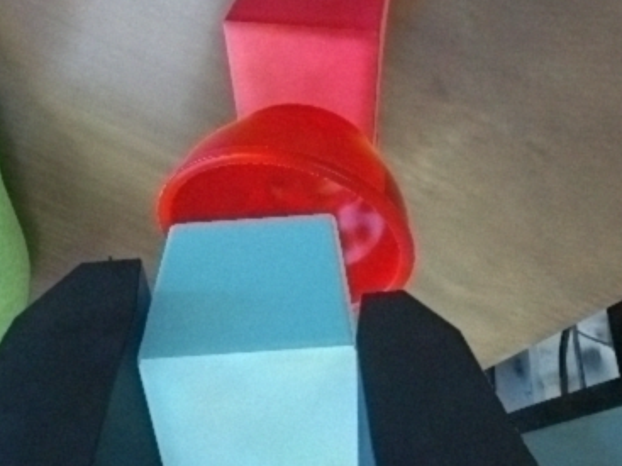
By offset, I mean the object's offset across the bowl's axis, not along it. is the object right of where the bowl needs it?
no
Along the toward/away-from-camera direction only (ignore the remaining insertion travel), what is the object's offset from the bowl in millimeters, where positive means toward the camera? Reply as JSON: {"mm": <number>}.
{"mm": 10.8}
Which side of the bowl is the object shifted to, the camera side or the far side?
The camera side, 10.8 mm.
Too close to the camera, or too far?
Too close.
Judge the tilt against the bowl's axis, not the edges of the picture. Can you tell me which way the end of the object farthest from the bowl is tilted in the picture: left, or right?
Right
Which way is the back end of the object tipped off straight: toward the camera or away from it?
The back end is tipped toward the camera.
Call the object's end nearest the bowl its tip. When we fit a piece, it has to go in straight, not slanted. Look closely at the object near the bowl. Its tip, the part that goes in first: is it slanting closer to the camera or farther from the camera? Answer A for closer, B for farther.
B
